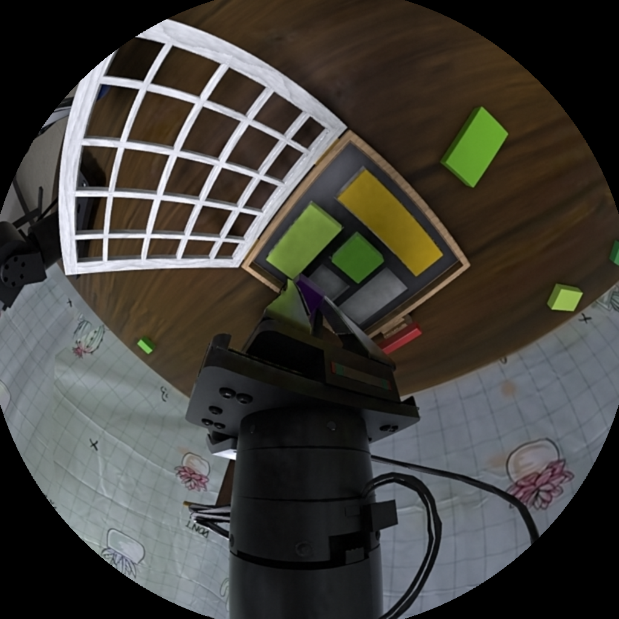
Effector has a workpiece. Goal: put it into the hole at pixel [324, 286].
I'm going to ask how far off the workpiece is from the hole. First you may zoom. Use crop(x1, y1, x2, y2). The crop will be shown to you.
crop(220, 230, 380, 390)
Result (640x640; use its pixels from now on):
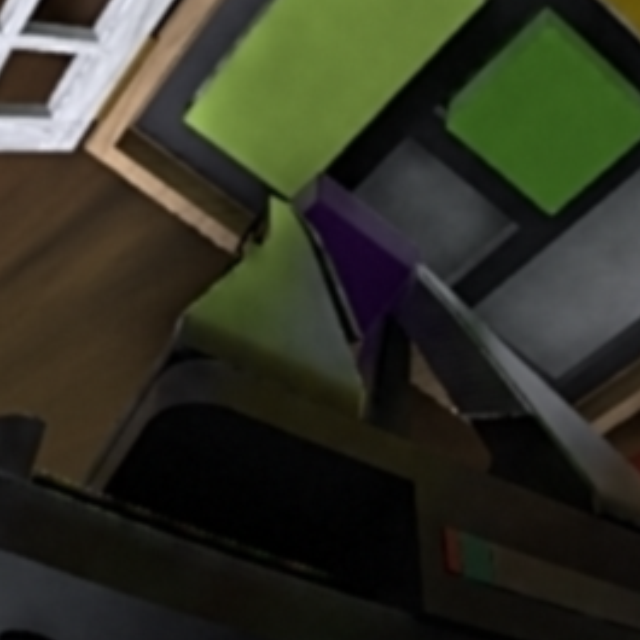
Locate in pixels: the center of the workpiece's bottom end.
(325, 253)
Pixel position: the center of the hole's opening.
(416, 227)
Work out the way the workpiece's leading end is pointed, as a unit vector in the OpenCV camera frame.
[-0.02, -0.64, 0.77]
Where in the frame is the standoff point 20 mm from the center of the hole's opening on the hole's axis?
(405, 285)
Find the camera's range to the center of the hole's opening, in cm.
18.2 cm
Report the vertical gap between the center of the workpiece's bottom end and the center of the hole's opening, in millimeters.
11.7
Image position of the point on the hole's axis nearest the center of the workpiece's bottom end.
(410, 259)
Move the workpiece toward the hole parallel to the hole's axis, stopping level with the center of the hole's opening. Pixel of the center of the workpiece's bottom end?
(335, 221)
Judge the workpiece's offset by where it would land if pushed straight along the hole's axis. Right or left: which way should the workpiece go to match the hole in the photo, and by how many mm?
Right, 16.5 mm
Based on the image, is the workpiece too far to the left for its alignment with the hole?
Yes
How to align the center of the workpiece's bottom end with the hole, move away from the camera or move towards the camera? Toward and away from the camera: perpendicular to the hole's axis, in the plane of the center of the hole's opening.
towards
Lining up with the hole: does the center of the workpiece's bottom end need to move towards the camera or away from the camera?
towards
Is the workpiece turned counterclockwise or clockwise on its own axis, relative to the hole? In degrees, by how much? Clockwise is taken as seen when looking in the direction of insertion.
5° clockwise
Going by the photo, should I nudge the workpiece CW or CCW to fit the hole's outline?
Nudge it 5° CCW.
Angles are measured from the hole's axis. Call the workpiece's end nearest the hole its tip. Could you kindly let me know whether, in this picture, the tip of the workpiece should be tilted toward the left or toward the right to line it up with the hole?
The tip should be tilted toward the right.
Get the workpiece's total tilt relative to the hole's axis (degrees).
11
